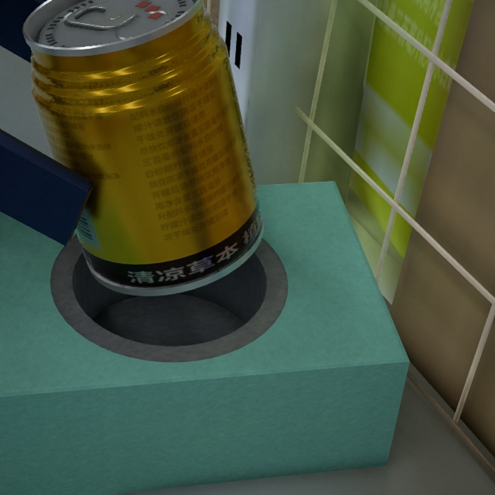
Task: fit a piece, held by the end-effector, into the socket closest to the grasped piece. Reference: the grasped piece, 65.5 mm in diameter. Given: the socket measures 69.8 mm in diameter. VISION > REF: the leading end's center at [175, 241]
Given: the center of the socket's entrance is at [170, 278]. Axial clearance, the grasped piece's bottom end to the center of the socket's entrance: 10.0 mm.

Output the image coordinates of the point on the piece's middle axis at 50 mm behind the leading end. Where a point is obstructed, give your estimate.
[142, 119]
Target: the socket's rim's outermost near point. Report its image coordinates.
[167, 346]
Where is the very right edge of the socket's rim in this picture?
[267, 282]
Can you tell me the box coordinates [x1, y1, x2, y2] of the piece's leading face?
[87, 192, 263, 296]
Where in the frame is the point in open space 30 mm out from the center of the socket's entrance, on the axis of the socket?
[172, 212]
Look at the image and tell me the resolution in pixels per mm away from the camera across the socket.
1.8
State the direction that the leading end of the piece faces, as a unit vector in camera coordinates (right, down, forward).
[0.19, 0.81, 0.55]
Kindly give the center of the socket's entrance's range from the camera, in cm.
41.5 cm
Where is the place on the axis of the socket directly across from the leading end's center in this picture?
[170, 257]
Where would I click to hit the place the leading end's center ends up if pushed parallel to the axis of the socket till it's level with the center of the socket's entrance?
[174, 262]
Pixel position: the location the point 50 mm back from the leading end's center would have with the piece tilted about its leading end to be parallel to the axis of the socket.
[180, 124]
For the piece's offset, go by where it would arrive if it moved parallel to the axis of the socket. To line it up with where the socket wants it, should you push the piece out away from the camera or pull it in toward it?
Pull in
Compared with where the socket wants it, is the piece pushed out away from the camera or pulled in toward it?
Pushed out
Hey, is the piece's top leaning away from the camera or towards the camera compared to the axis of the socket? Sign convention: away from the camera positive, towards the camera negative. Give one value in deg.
5
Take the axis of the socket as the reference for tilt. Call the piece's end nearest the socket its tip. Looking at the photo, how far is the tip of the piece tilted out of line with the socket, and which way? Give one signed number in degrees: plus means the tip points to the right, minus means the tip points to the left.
15°
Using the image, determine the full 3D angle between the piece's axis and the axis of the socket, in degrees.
16°
